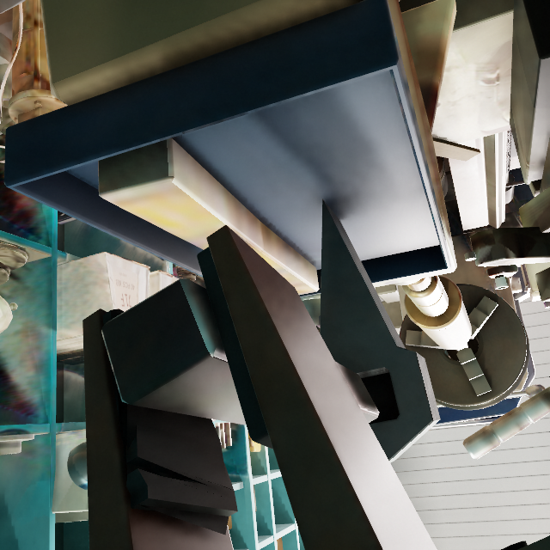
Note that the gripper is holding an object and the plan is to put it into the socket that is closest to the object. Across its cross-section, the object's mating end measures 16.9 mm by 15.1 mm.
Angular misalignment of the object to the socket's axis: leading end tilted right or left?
right

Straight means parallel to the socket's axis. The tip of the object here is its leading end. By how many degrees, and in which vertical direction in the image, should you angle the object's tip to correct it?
6° up

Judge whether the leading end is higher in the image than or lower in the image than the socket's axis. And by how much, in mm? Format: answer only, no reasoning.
lower, 3.0 mm

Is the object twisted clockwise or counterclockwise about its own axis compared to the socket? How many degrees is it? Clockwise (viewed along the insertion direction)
counterclockwise, 18°

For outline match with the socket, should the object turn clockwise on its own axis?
yes

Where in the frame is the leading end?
(347, 407)

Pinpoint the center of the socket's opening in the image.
(366, 397)

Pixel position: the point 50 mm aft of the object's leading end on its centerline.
(280, 382)

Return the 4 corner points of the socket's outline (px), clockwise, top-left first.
(334, 378), (388, 366), (400, 418), (344, 428)

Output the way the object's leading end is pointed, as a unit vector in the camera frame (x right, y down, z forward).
[0.42, 0.32, 0.85]

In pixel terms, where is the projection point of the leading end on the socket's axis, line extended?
(361, 397)

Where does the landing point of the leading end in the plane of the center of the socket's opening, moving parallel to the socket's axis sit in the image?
(352, 407)

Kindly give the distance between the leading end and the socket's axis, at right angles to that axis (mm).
5.5 mm
